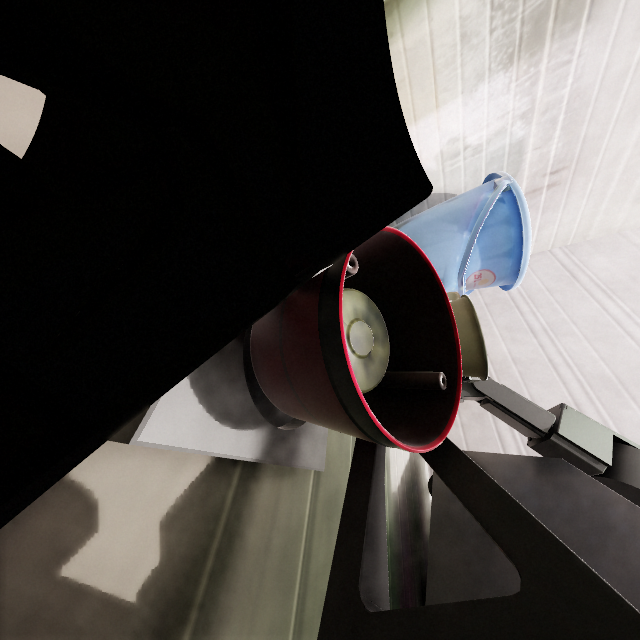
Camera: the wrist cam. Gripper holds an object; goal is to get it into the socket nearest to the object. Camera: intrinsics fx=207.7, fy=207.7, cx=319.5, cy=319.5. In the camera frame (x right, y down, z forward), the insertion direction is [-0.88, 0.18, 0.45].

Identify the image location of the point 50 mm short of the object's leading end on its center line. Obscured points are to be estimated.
(416, 329)

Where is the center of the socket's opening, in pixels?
(294, 355)

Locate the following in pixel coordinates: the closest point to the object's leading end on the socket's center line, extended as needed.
(318, 353)

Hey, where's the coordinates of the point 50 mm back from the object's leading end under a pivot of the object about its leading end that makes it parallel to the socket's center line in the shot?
(430, 328)

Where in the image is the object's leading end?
(316, 345)

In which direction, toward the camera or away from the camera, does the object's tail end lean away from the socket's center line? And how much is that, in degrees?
toward, 23°

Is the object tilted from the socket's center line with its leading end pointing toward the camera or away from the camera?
away

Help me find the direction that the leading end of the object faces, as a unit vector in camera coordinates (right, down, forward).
[-0.62, 0.19, 0.76]

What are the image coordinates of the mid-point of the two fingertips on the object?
(338, 342)

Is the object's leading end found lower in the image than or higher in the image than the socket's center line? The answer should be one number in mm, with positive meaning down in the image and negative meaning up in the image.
-3.8

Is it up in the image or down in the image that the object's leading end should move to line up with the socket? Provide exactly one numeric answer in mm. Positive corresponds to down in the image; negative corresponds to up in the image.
3.8

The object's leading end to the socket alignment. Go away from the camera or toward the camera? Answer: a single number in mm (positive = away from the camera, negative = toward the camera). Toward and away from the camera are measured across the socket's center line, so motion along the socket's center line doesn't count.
1.2

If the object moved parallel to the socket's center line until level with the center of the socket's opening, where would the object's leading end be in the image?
(292, 348)
